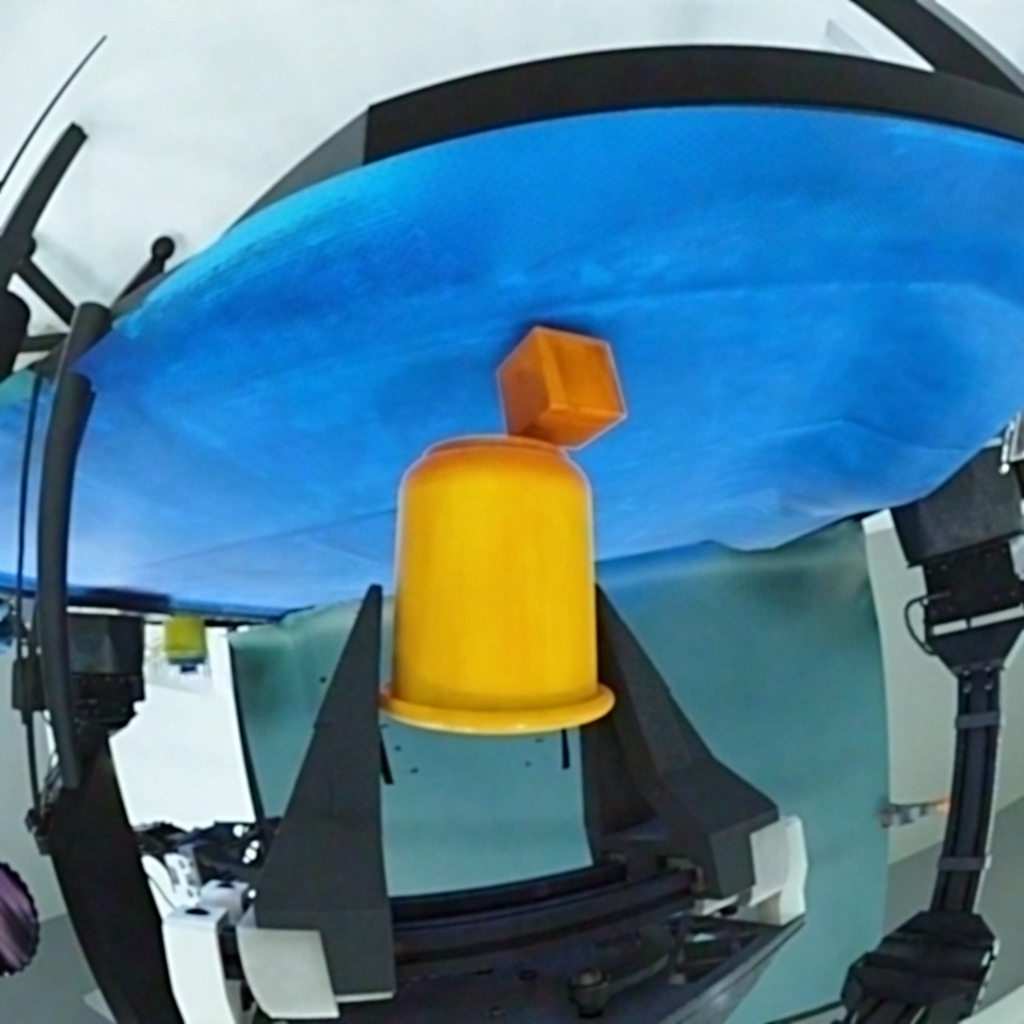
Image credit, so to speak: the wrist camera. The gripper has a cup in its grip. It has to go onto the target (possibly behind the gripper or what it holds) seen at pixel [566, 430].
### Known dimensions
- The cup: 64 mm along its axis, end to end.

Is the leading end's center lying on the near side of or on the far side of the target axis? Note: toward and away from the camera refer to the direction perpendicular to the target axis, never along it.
near side
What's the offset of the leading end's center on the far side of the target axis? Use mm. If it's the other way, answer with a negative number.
-7
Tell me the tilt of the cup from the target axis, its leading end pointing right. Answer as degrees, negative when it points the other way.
9
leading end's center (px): x=495, y=458
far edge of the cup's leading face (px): x=503, y=476
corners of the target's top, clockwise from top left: x=505, y=445, x=550, y=406, x=628, y=416, x=578, y=449
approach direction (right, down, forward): [-0.14, -0.96, 0.24]
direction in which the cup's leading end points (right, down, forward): [0.01, -0.98, 0.17]
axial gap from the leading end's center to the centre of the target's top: 7 mm
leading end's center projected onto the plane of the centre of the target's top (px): x=492, y=433
